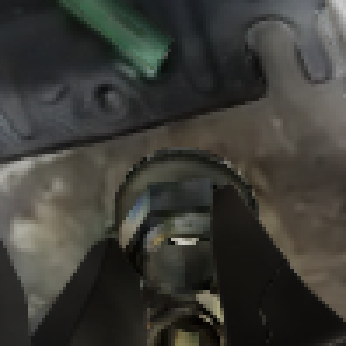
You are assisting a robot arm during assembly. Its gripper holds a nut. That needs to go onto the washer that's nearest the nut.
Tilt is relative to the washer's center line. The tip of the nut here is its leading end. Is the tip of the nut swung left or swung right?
It's swung left.

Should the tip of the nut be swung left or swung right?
It should be swung right.

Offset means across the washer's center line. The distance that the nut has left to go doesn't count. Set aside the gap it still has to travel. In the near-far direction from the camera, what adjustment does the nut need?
Move it farther from the camera.

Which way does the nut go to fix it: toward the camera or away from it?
Away from the camera, 3 mm.

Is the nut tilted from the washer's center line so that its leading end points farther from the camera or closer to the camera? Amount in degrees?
11° closer

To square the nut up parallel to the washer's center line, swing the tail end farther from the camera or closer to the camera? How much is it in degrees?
11° closer
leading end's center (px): (181, 221)
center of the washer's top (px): (185, 219)
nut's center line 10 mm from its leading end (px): (185, 263)
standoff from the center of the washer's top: 6 mm
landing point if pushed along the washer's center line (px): (186, 204)
